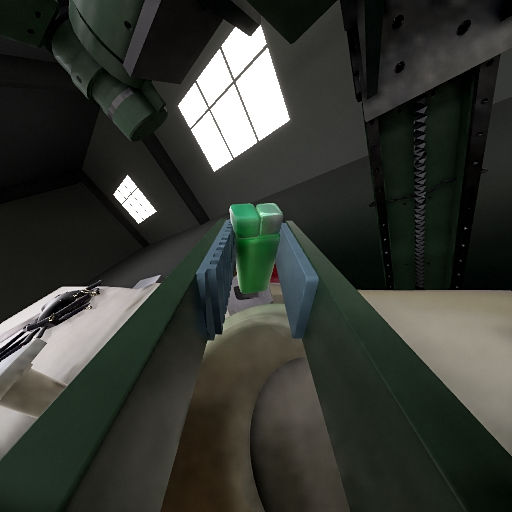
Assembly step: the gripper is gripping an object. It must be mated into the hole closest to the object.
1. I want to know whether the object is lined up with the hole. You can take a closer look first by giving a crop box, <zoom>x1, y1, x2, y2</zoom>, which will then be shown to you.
<zoom>200, 200, 310, 310</zoom>
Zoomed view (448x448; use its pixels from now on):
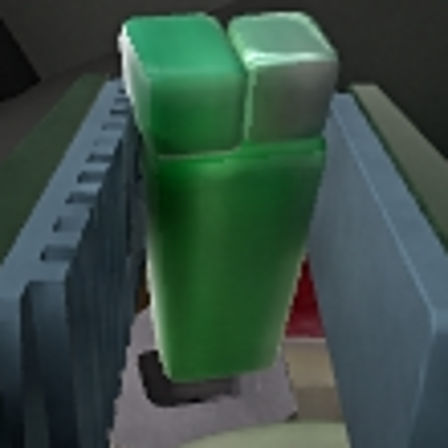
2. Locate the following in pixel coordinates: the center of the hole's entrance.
[197, 373]
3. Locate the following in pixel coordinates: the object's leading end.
[215, 356]
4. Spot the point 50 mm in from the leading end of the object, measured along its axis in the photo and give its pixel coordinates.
[230, 207]
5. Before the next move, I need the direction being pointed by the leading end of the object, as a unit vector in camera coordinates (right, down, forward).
[-0.06, 0.56, 0.83]
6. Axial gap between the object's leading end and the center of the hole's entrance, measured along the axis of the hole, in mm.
15.4 mm
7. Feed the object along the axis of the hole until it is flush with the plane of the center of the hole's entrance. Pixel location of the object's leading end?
[213, 384]
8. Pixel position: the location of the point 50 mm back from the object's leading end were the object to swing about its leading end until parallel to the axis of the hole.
[226, 208]
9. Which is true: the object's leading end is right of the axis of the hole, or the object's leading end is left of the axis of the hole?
right
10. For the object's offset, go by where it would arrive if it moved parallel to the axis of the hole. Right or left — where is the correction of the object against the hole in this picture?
Left
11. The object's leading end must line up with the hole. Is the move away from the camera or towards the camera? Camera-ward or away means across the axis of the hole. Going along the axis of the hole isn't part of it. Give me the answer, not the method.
away
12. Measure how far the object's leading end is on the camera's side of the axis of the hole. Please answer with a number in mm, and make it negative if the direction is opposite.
2.5
